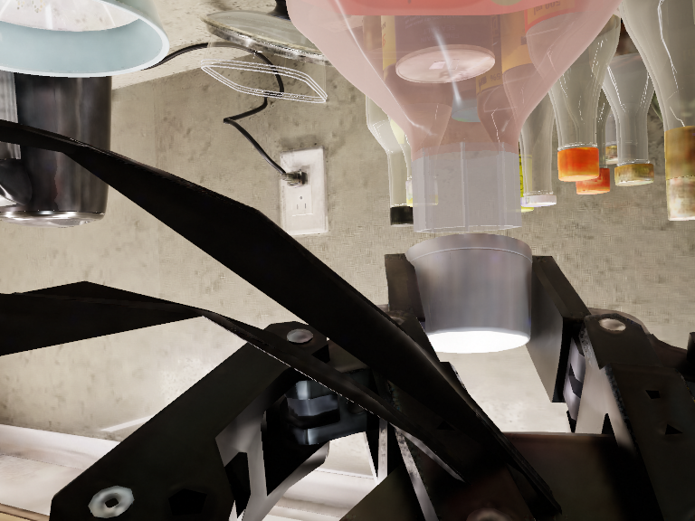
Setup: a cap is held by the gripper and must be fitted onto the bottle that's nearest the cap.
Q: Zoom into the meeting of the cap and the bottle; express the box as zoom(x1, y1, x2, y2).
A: zoom(370, 200, 540, 370)
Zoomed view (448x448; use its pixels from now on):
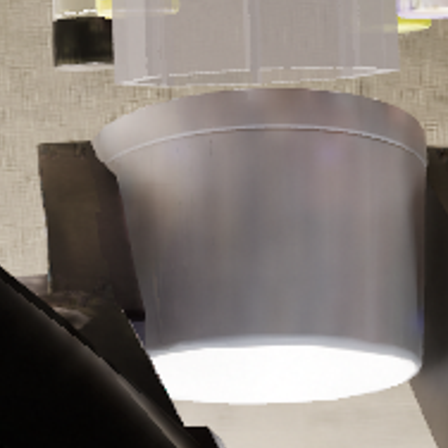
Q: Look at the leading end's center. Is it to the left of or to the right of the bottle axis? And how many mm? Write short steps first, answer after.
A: Leading end at (254, 145), bottle at (254, 77)
Gap along the axis ≈ 6.6 mm
Pushed straight on, it lands at (252, 78)
Its miss has a component of 2.1 px to the left
Scale that way ≈ 10.26 px/mm
Offset = 2.1 / 10.26 = 0.2 mm
Answer: 0.2 mm left
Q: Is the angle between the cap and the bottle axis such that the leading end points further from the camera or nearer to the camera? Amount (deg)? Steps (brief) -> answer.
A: If it were straight, the cap would be seen about 89° from end-on
It's seen about 71° from end-on
Its back end leans 89 - 71 = 18° nearer to the camera, so its leading end points further from the camera
Answer: 18 degrees further
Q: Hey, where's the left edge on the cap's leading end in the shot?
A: (90, 152)
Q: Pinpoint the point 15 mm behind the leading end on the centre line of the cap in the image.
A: (260, 291)
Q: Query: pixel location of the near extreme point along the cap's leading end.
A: (251, 85)
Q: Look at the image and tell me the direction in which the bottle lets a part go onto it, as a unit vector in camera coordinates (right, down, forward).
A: [-0.04, -1.00, 0.01]
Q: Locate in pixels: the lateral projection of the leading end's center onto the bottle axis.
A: (256, 144)
